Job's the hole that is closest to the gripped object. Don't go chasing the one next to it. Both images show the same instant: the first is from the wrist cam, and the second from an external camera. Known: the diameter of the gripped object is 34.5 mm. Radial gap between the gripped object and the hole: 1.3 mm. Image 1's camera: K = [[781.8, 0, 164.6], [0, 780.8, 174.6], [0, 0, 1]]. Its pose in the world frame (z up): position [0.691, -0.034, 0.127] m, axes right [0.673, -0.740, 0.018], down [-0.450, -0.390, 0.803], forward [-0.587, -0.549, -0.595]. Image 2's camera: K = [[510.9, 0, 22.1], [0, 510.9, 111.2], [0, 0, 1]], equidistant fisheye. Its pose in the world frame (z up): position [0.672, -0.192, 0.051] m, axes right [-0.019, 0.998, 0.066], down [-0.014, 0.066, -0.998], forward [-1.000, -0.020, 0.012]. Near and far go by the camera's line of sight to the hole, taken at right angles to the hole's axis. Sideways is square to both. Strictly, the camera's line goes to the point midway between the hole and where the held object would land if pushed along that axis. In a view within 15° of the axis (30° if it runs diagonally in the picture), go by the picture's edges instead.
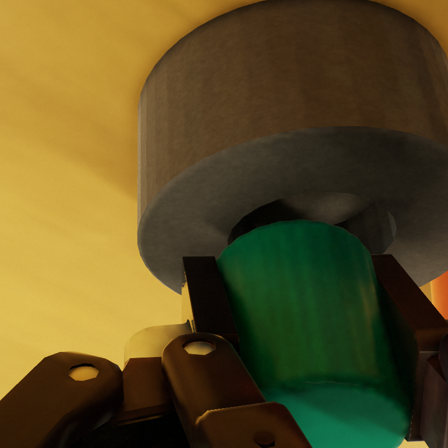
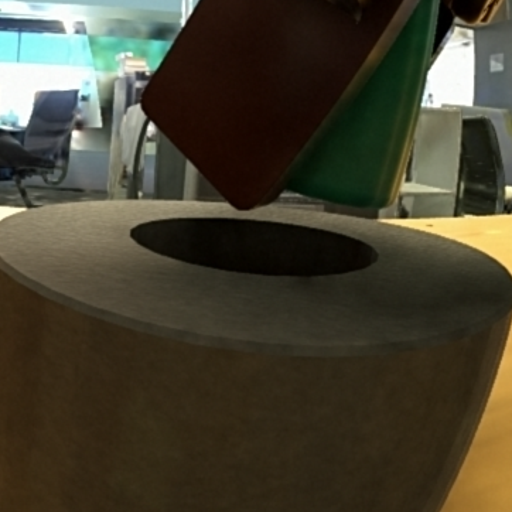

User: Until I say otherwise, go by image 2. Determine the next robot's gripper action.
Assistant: Tilt the gripped object's rear end 12° left and 4° away from the camera, pivoting on its leading end. Move the gripped object 4.2 mm left and 4.9 mm toward the camera. Then slide it straight in.
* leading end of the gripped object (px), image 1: [290, 273]
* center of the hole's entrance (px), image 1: [310, 240]
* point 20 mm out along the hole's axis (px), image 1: [323, 322]
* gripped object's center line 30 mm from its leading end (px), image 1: [312, 395]
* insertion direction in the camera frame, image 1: [-0.02, -0.80, 0.60]
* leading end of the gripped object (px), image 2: [289, 173]
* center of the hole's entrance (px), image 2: [254, 240]
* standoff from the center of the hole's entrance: 9.7 mm
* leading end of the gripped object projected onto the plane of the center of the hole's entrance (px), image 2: [282, 236]
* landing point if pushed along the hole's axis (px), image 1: [285, 235]
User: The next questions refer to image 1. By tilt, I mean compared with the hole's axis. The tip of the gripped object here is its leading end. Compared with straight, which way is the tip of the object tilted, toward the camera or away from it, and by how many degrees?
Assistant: Away from the camera, 13°
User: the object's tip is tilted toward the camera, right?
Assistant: no
